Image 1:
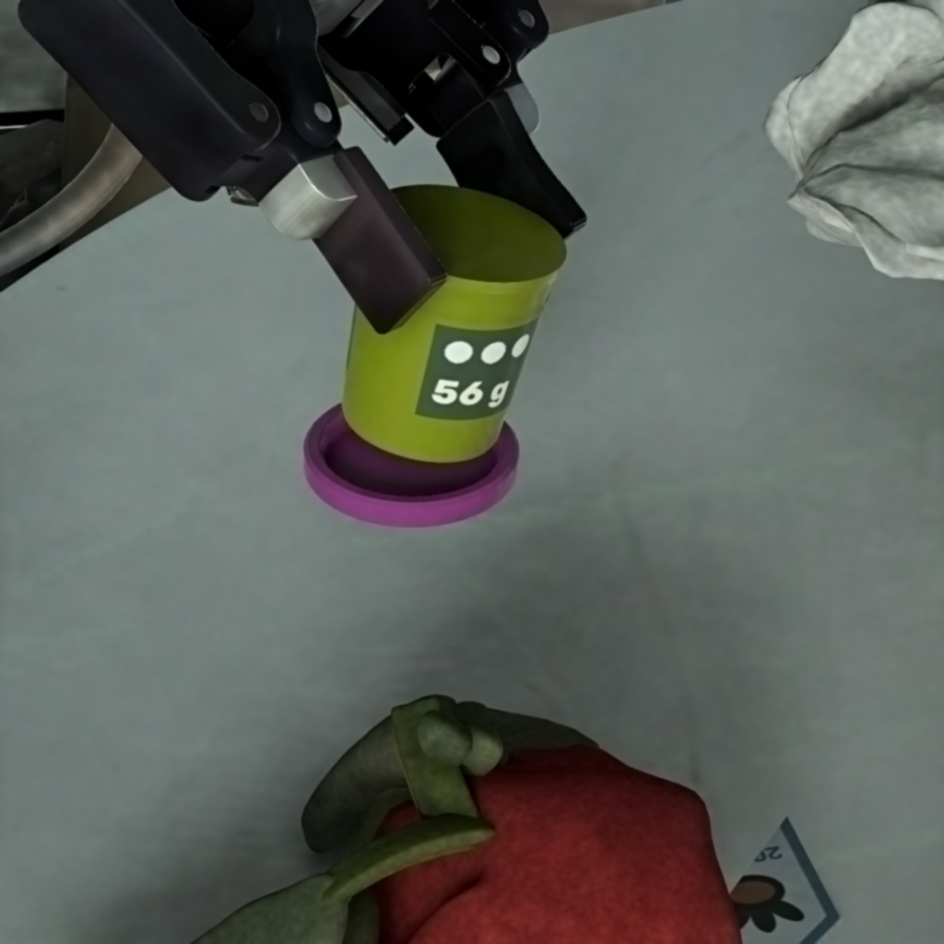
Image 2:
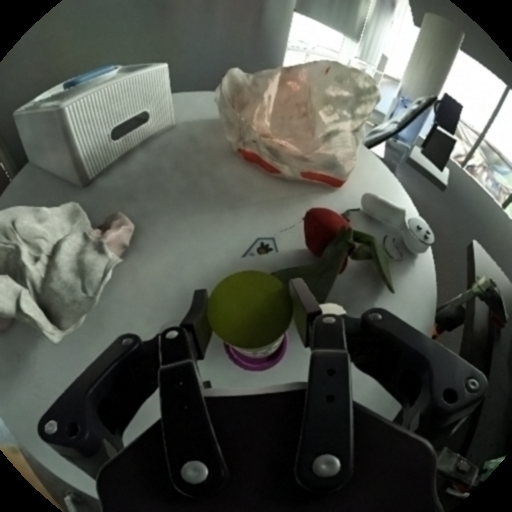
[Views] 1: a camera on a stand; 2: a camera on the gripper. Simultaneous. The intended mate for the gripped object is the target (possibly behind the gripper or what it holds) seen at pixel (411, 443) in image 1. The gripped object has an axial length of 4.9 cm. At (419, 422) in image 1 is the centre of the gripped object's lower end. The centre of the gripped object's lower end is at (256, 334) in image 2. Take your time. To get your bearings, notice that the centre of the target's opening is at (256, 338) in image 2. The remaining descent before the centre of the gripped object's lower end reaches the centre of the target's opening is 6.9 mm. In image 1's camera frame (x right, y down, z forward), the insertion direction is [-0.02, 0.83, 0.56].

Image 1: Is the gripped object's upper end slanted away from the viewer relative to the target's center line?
Yes
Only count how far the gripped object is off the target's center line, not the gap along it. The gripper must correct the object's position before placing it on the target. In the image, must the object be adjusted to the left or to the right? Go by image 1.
To the left
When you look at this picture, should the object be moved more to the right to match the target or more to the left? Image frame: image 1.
left
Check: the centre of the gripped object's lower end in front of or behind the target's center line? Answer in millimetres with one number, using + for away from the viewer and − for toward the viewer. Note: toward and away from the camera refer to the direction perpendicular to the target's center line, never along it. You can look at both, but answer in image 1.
-1.3
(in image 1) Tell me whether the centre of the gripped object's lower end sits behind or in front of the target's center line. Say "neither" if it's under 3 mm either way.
neither
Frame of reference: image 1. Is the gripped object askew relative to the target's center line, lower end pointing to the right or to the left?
Left
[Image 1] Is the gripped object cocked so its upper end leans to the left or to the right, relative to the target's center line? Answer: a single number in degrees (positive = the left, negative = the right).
-10
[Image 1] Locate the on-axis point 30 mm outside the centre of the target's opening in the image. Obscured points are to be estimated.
(412, 334)
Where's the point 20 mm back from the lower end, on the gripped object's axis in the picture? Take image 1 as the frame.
(435, 347)
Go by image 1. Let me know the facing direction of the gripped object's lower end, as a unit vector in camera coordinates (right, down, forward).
[-0.20, 0.85, 0.49]
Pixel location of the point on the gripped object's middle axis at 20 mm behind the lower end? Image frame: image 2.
(255, 324)
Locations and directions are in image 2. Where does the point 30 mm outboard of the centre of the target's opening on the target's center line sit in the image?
(262, 329)
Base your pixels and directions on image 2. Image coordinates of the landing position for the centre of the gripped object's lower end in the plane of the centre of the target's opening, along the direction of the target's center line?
(255, 336)
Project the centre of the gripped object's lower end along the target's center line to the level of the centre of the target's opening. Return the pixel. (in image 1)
(419, 447)
